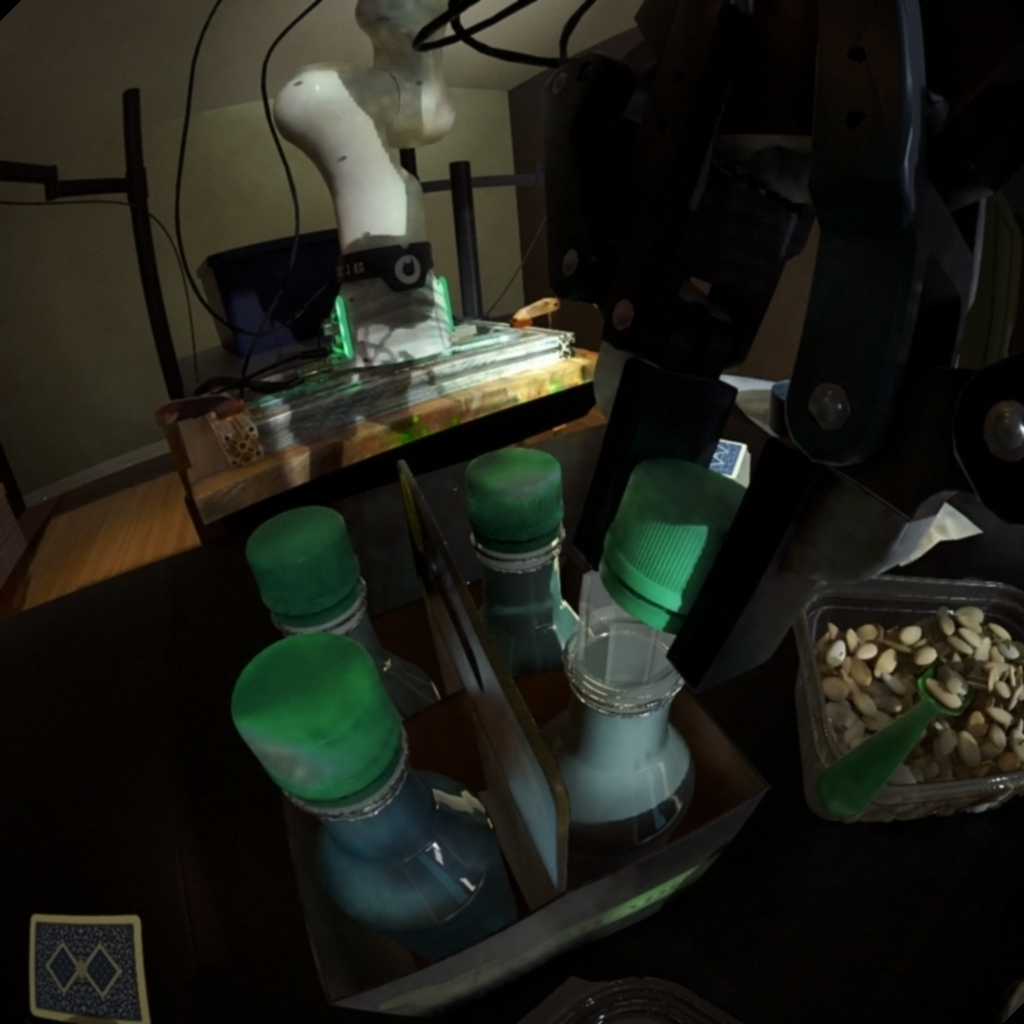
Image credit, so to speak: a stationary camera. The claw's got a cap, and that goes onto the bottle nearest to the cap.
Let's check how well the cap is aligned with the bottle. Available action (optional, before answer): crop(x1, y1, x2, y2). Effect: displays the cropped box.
crop(480, 380, 820, 720)
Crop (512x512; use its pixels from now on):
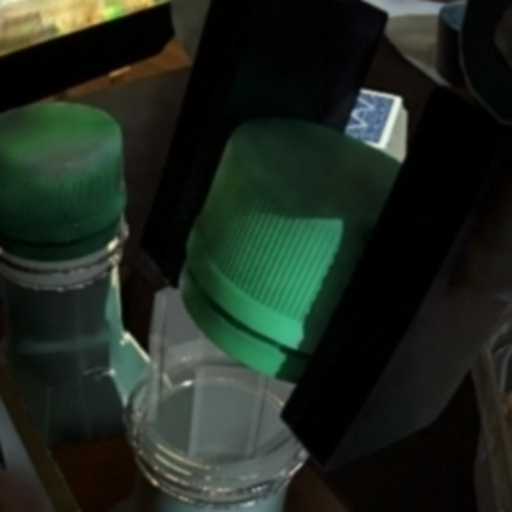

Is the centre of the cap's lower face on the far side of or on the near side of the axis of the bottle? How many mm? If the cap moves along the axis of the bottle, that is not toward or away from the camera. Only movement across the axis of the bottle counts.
near side, 2.1 mm

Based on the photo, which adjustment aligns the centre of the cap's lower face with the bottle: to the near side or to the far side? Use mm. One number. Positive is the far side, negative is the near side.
2.1

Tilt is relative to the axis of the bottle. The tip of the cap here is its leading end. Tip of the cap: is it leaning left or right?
Left.

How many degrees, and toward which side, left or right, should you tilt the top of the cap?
15 degrees, left

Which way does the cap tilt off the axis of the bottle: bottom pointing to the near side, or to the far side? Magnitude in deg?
near side, 7°

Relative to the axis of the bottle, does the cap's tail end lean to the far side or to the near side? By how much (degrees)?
far side, 7°

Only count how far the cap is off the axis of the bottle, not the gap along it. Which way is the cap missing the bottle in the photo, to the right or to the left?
It's missing it to the right.

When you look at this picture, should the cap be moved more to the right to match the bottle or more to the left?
left

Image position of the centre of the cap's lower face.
(281, 313)

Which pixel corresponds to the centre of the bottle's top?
(233, 318)

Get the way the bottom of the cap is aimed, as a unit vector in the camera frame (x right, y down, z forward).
[-0.21, 0.85, 0.48]

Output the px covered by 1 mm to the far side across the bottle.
5.4

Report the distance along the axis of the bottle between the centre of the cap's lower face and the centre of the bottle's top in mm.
3.5 mm

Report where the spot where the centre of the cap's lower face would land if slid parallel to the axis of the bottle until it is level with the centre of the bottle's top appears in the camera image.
(277, 335)

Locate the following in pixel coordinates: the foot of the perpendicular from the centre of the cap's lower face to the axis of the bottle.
(235, 295)
